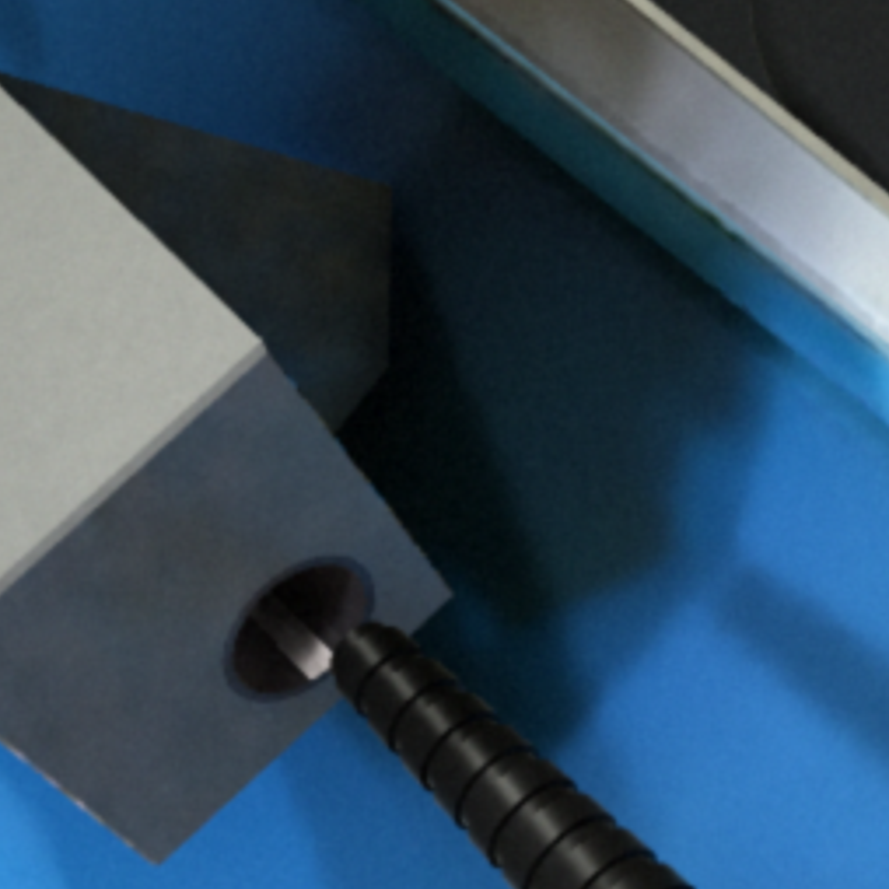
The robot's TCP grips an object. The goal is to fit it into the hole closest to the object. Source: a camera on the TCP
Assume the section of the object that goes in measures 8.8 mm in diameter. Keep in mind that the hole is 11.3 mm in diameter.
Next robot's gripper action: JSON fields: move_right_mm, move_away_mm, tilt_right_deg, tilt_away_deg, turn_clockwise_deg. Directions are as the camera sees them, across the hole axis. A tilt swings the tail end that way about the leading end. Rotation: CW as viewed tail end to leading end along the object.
{"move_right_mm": -2.0, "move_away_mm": -2.5, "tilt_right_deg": -1, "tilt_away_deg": -4, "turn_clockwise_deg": 0}

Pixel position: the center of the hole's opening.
(300, 629)

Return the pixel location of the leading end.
(357, 648)

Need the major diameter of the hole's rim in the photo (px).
158

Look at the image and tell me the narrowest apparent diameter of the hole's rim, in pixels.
97

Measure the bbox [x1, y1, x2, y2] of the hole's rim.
[232, 564, 365, 693]

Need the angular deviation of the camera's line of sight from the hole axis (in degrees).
53.2

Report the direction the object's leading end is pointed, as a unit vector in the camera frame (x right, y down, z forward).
[-0.68, -0.66, 0.33]

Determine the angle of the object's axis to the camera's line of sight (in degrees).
58.1

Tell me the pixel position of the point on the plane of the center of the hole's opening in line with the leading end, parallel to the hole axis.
(335, 625)
